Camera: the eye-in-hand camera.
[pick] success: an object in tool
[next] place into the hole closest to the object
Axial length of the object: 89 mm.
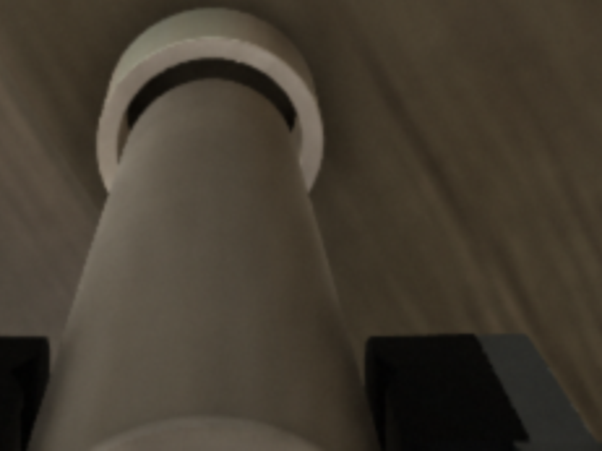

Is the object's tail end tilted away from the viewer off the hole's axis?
No

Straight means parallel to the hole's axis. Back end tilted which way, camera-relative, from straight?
Toward the camera.

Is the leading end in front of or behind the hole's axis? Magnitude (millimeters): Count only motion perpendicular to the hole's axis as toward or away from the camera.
0 mm

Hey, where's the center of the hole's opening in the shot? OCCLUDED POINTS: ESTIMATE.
(210, 146)

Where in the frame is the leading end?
(209, 166)

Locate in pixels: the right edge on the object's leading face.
(297, 167)

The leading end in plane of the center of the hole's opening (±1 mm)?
No

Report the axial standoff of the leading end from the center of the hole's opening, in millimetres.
7

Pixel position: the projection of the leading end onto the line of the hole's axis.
(209, 168)

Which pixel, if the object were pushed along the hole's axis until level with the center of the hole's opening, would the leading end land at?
(210, 143)

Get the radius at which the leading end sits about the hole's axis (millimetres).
0
